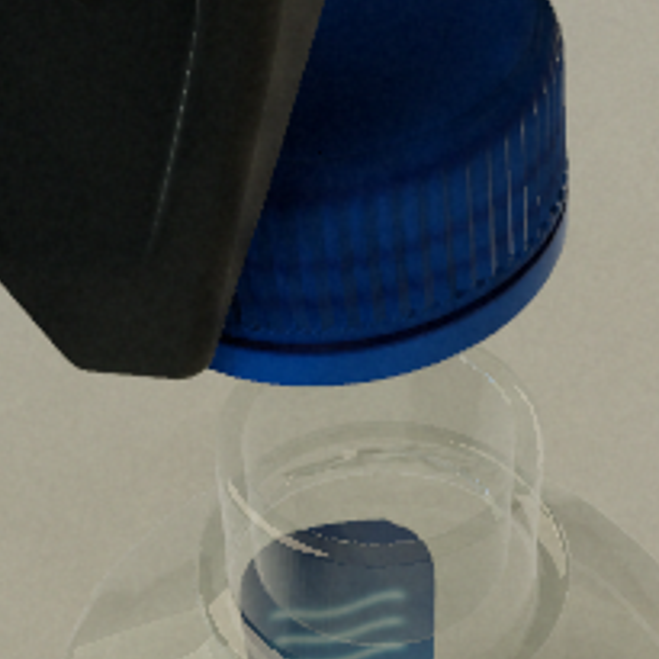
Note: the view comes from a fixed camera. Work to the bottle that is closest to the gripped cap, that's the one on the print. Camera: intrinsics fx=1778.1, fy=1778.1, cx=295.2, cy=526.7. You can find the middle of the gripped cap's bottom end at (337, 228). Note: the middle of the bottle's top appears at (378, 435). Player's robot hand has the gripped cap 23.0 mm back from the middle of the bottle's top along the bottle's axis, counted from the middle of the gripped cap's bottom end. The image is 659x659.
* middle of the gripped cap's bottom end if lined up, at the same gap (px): (373, 215)
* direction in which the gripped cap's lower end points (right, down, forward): [0.12, 0.66, 0.75]
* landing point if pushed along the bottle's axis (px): (346, 446)
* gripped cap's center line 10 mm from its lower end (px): (322, 109)
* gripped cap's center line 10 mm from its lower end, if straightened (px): (332, 112)
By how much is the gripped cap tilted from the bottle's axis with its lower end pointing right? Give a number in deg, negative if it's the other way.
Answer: 4
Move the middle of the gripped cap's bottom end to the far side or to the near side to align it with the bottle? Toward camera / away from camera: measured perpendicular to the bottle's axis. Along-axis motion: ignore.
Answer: far side
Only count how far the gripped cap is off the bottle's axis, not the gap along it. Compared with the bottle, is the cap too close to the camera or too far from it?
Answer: Too close
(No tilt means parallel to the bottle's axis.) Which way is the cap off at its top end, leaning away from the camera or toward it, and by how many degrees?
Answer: Away from the camera, 2°
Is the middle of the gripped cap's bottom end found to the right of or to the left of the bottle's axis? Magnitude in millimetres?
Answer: 2.6 mm left
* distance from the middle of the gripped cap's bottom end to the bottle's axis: 2.8 mm
